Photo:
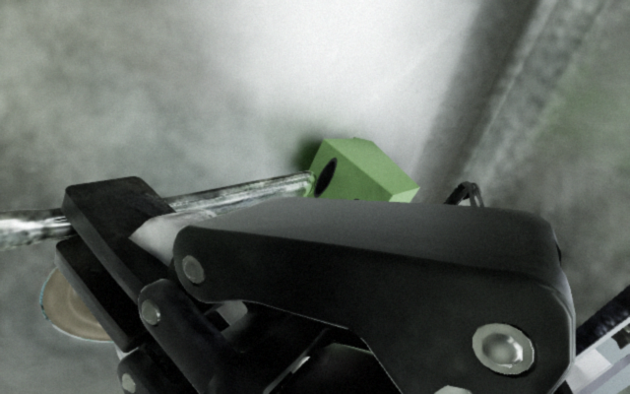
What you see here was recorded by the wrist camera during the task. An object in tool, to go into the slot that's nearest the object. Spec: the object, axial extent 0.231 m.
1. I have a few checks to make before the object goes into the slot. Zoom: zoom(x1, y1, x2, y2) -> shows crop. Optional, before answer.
zoom(180, 40, 410, 270)
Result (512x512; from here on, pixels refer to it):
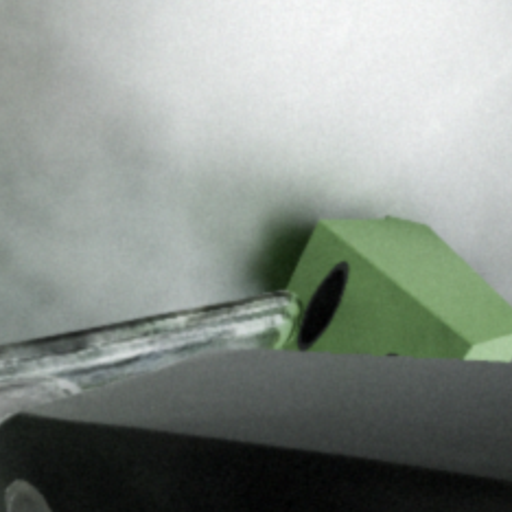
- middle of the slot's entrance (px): (322, 307)
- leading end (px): (295, 328)
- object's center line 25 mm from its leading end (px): (219, 340)
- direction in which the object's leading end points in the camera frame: [0.63, -0.12, 0.77]
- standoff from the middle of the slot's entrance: 16.4 mm
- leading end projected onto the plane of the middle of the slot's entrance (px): (337, 321)
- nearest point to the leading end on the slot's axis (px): (279, 314)

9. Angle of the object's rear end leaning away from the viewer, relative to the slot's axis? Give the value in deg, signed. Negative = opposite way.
-0.7

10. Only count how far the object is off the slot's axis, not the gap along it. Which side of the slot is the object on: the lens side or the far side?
the lens side

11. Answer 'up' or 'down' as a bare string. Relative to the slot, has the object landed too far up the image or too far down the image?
down

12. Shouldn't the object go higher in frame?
Yes
